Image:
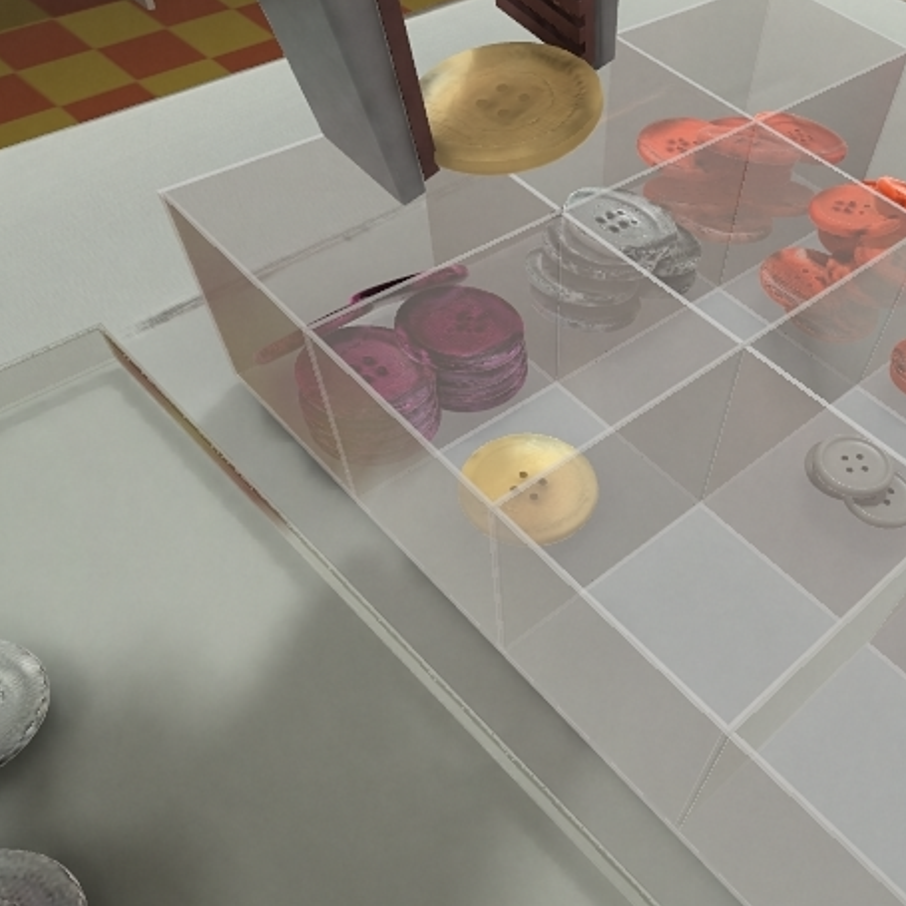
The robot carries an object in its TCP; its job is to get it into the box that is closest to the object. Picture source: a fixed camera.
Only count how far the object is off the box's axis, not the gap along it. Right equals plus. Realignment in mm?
3 mm
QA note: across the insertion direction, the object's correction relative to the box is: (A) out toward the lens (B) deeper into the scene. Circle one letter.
A
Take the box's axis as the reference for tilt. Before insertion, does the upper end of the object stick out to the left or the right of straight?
left
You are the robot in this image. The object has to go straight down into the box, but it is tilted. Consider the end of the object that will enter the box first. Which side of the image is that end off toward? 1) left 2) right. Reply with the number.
2
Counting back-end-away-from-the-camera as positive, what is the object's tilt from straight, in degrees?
-4 degrees
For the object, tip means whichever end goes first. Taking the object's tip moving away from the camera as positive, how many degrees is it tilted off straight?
4°
